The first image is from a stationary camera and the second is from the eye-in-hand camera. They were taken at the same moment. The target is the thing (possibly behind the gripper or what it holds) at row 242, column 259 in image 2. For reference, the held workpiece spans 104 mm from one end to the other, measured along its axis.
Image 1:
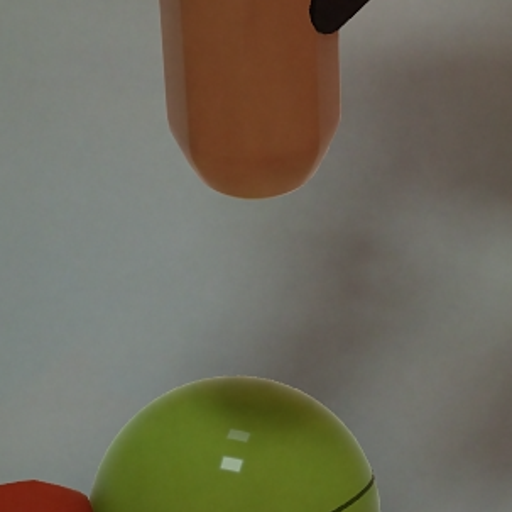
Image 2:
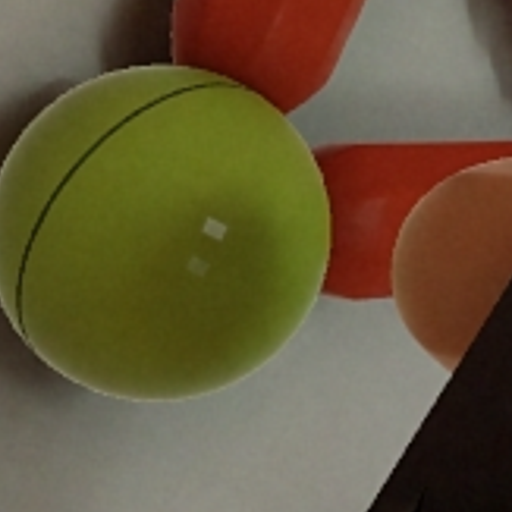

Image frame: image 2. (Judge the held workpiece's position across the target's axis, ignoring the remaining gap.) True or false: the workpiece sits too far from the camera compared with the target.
False
